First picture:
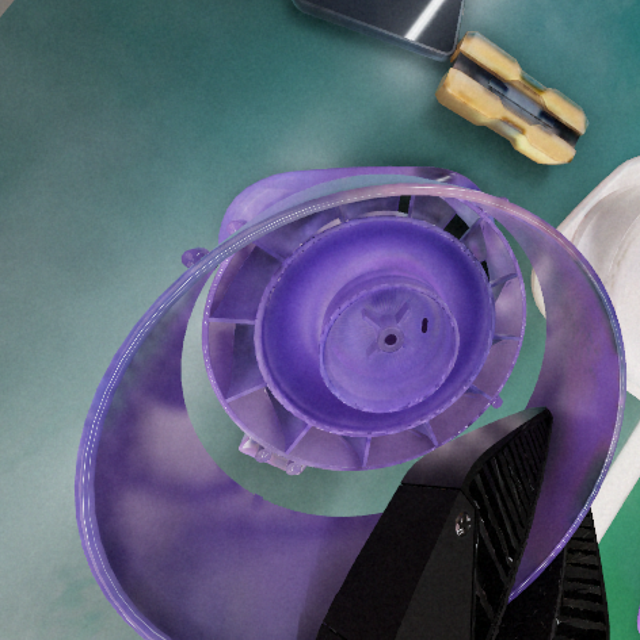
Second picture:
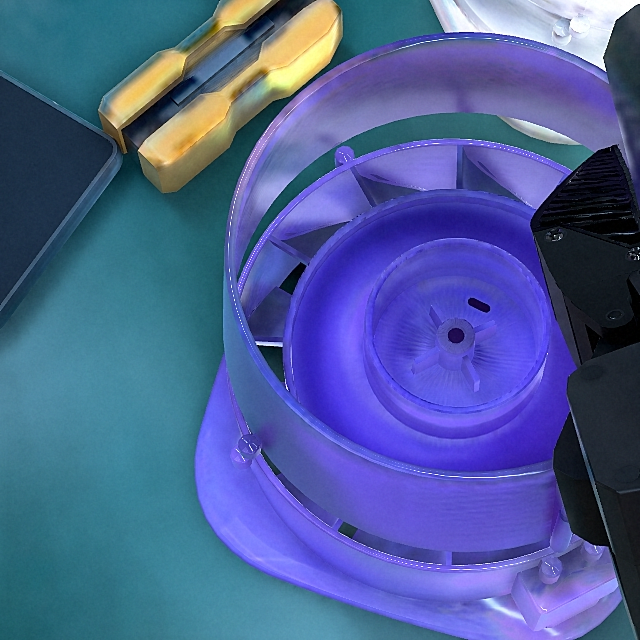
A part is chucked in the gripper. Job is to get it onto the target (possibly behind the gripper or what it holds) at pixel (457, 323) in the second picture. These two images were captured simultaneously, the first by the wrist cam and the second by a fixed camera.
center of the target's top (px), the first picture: (393, 350)
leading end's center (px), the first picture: (395, 355)
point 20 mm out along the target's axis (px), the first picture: (400, 377)
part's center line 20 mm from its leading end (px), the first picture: (404, 383)
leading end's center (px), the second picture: (461, 319)
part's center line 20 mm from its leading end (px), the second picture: (464, 290)
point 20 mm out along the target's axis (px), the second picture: (461, 297)
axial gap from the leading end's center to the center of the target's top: 3.3 mm
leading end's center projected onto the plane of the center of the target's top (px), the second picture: (460, 323)
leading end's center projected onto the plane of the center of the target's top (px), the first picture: (394, 351)

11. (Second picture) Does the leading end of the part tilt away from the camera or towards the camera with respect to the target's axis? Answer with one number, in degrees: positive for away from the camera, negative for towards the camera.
-1

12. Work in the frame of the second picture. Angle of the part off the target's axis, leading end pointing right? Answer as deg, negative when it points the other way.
1

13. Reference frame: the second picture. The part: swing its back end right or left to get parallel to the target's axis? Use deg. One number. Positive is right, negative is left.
1

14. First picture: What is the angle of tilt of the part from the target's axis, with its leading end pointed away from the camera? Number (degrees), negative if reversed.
1
